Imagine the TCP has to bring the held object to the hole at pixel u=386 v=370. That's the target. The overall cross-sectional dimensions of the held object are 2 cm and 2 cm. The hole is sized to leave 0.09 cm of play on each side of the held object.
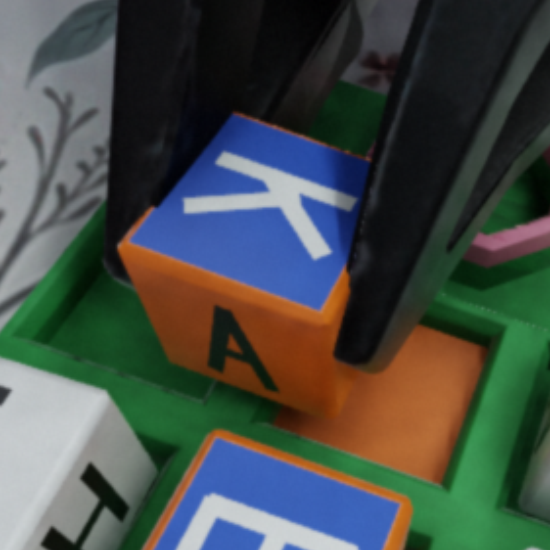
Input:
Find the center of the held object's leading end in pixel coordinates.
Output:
(289, 323)

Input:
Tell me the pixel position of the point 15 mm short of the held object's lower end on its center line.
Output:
(276, 239)

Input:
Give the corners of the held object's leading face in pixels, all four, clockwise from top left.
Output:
(250, 232), (402, 287), (334, 426), (163, 363)

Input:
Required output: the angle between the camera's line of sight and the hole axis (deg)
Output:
29°

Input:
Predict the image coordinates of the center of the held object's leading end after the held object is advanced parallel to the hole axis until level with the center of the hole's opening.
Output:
(293, 346)

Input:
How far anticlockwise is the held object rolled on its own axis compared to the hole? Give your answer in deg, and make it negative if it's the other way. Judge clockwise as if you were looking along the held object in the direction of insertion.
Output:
-1

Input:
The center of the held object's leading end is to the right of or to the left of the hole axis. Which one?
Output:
Left

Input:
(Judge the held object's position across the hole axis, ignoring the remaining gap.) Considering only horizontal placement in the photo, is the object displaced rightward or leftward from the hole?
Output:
It's displaced leftward.

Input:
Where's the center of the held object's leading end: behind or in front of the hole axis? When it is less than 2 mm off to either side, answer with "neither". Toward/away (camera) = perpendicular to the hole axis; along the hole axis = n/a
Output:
Behind

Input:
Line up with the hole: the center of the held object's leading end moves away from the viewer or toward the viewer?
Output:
Toward
